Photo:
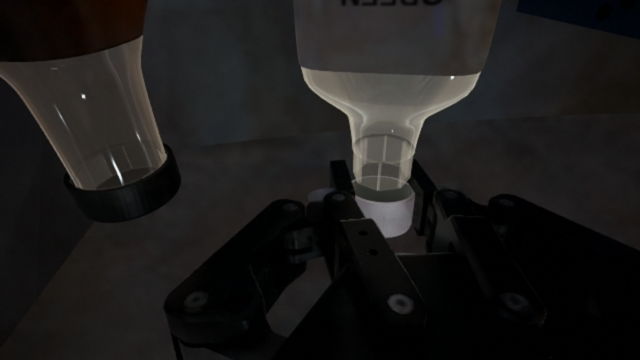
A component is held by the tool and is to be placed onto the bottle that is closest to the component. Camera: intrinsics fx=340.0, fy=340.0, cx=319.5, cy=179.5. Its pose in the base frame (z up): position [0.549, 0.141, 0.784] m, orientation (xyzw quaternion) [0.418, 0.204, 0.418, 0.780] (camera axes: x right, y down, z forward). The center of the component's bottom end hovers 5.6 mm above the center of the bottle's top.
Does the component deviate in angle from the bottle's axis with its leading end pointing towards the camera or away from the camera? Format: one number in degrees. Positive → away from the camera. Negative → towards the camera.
11.2
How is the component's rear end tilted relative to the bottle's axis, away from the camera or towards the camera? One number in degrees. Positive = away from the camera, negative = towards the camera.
-11.2
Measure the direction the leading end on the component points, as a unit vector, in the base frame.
[0.17, -0.09, -0.98]
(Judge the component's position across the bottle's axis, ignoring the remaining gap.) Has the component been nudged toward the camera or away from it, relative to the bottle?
Toward it
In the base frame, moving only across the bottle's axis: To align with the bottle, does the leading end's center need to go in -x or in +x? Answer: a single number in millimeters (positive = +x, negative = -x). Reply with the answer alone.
2.5
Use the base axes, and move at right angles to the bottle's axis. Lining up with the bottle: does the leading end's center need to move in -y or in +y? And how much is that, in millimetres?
1.4 mm -y
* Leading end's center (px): (380, 188)
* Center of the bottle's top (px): (381, 174)
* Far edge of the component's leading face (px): (381, 175)
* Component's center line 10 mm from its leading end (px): (379, 208)
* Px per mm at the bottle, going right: 2.3
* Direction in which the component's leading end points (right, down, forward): [0.00, -0.92, -0.40]
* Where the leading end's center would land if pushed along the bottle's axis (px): (381, 178)
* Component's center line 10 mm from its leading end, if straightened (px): (379, 206)
